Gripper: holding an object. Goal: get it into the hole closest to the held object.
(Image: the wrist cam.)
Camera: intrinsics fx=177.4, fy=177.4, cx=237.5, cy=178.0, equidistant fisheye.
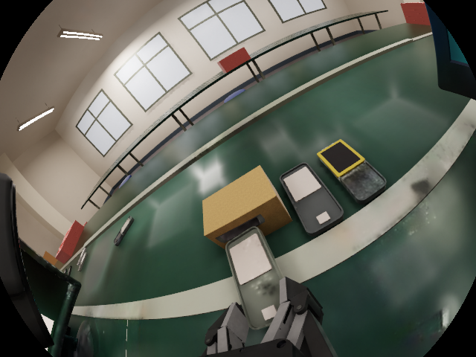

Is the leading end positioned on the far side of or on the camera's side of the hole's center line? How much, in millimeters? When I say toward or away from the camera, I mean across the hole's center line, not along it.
Far side, 11.0 mm
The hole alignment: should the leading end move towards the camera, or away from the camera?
Towards
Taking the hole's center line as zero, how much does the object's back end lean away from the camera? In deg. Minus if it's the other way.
-1
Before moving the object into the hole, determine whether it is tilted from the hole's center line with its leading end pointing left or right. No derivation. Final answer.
Left
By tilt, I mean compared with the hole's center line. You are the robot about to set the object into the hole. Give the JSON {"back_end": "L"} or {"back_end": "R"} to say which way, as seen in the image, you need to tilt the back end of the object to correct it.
{"back_end": "L"}
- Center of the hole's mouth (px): (240, 230)
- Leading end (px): (242, 236)
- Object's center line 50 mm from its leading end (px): (254, 269)
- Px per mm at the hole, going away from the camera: 0.5
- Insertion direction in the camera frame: [-0.18, -0.56, 0.81]
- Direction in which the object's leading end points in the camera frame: [-0.26, -0.53, 0.81]
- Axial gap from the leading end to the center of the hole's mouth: 1.5 mm
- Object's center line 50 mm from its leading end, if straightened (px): (250, 271)
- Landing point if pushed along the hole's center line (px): (241, 235)
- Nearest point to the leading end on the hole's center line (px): (240, 231)
